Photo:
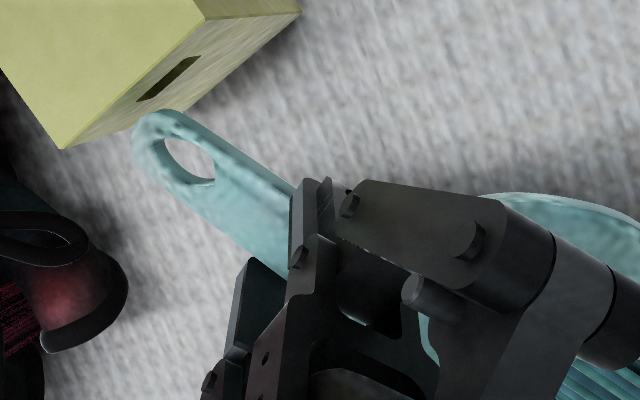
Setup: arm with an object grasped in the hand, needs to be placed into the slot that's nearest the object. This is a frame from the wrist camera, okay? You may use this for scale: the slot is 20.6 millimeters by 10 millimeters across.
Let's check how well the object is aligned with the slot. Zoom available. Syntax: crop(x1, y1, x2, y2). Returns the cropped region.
crop(20, 20, 400, 400)
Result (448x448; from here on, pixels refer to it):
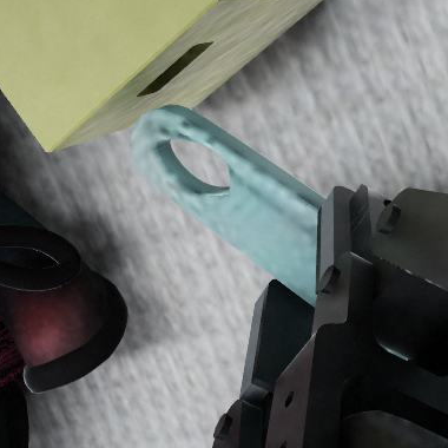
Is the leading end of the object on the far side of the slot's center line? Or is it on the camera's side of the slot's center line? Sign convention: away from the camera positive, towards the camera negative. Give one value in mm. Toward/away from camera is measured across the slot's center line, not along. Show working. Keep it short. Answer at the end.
Leading end at x=141, y=122, slot at x=174, y=69
Gap along the axis ≈ 4.8 mm
Pushed straight in, it lands at x=128, y=105
Its miss has a component of 4.7 px away from the camera
Scale that way ≈ 0.96 px/mm
Offset = 4.7 / 0.96 = 4.9 mm
So: 4.9
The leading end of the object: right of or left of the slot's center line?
left
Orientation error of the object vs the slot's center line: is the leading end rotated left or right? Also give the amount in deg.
left, 19 deg
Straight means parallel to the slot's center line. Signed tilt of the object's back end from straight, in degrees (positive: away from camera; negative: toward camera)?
-6°
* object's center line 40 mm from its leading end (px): x=280, y=221
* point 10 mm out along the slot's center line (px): x=200, y=105
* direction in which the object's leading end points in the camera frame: [-0.81, -0.58, 0.02]
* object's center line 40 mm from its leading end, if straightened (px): x=240, y=261
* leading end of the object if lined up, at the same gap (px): x=187, y=86
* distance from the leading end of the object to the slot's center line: 14.4 mm
